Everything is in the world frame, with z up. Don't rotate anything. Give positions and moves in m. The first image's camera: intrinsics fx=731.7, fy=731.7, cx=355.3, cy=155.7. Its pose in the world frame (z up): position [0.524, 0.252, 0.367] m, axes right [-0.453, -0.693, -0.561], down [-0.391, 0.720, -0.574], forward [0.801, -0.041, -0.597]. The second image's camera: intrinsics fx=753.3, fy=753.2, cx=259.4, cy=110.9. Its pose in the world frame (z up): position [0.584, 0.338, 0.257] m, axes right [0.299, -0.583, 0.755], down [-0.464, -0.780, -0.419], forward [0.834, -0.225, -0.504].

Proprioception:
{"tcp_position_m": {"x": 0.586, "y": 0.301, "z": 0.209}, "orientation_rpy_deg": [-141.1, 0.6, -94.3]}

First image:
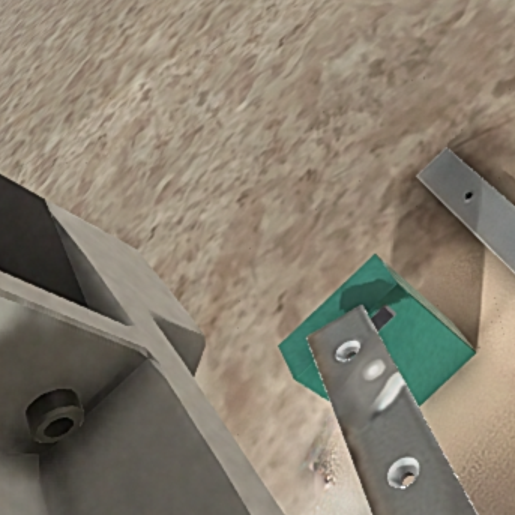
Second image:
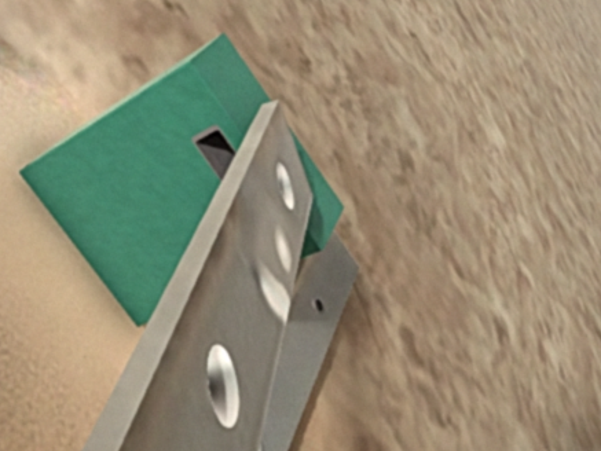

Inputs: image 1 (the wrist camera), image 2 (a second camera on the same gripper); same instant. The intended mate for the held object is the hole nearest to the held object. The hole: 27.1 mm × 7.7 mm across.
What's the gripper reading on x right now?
0.586

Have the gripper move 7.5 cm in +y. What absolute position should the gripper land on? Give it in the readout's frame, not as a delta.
{"x": 0.586, "y": 0.376, "z": 0.209}

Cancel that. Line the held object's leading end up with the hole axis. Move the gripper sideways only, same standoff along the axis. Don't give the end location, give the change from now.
{"x": 0.000, "y": -0.002, "z": -0.017}
